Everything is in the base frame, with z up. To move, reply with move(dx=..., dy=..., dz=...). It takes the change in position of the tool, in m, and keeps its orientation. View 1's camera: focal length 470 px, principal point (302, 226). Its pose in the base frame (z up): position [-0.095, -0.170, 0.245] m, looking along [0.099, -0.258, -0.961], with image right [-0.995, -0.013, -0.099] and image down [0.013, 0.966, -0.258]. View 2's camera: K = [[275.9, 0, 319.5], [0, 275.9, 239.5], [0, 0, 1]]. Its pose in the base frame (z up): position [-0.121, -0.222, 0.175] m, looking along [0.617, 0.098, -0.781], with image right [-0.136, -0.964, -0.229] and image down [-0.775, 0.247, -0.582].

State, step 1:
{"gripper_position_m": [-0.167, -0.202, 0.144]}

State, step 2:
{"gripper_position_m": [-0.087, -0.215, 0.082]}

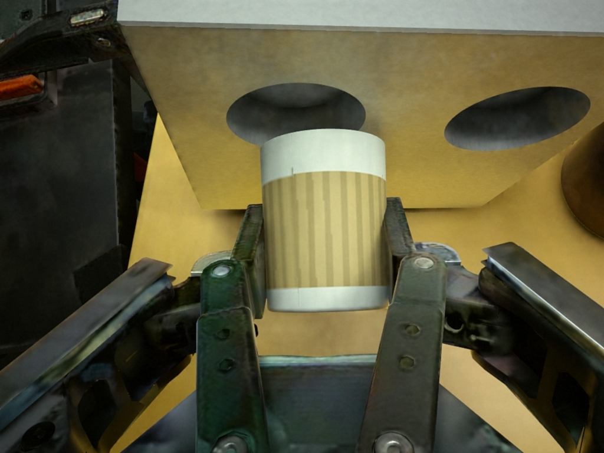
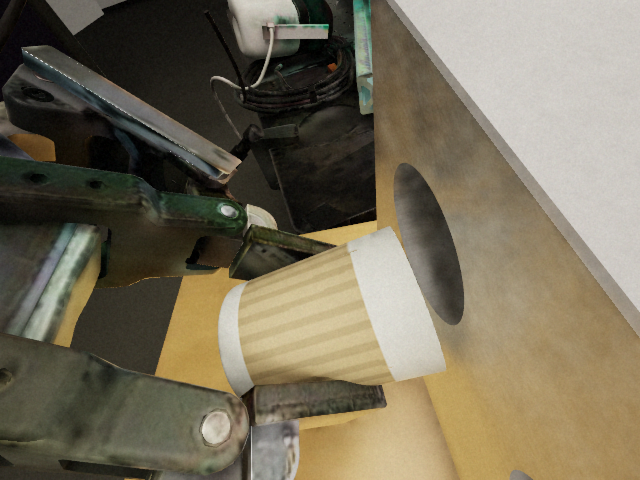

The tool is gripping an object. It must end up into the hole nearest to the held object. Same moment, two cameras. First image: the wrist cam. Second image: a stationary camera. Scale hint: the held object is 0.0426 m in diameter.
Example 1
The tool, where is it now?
[-0.087, -0.215, 0.082]
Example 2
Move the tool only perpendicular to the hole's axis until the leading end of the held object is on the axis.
move(dx=0.007, dy=0.000, dz=0.014)
